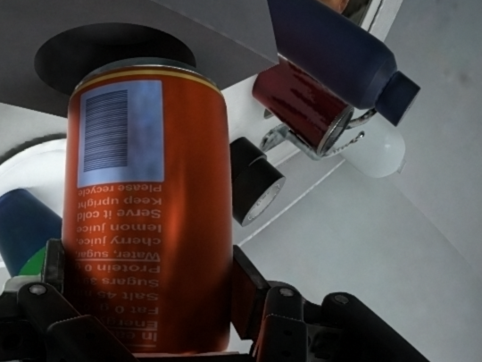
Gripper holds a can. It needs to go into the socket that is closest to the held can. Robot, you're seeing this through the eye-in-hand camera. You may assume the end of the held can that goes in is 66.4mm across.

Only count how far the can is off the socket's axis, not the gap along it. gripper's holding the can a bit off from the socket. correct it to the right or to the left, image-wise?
to the left

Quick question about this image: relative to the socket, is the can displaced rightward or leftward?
It's displaced rightward.

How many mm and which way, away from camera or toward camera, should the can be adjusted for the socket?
6.8 mm toward the camera.

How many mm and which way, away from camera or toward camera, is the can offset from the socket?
6.8 mm away from the camera.

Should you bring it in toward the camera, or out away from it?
In toward the camera
